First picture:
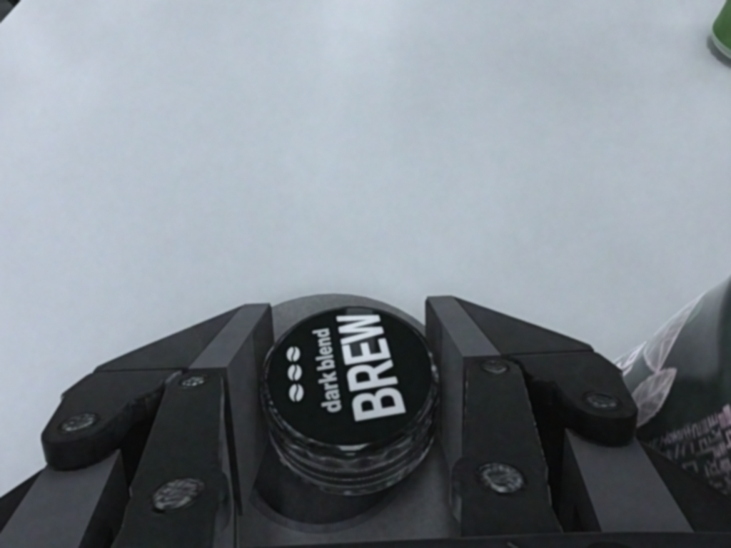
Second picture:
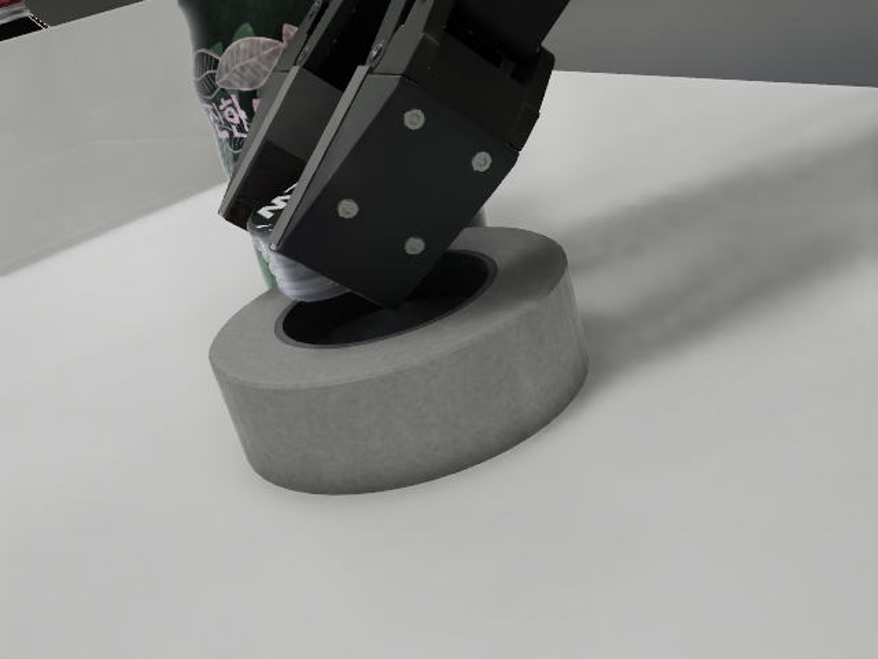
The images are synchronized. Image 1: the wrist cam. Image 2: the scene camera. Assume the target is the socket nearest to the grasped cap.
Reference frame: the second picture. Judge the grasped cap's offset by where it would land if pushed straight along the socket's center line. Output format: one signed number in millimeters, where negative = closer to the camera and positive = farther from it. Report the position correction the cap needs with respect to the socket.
-7.3
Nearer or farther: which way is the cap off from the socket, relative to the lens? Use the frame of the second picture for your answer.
Farther
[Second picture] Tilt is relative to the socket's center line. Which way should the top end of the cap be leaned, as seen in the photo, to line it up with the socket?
Right
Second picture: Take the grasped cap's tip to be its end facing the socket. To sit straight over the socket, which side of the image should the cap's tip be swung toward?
Left
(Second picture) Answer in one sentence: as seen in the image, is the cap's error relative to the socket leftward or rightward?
Its error is leftward.
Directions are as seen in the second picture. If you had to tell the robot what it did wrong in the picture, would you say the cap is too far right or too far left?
I'd say it's too far left.
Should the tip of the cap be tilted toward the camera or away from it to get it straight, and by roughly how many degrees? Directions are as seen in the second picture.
Toward the camera, 3°
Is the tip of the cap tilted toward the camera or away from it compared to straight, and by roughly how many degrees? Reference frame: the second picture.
Away from the camera, 3°
